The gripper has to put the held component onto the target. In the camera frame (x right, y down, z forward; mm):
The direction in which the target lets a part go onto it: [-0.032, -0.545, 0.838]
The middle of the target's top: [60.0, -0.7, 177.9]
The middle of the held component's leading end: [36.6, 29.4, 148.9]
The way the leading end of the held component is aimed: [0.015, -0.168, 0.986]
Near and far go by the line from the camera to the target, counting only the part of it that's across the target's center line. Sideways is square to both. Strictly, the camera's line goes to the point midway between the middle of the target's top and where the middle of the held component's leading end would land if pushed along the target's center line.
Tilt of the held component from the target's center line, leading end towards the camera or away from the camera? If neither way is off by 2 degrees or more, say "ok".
away

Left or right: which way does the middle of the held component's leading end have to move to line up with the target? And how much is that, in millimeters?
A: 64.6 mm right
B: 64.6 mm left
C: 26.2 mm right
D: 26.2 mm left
C

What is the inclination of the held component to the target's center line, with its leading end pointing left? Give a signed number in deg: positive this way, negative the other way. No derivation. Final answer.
8
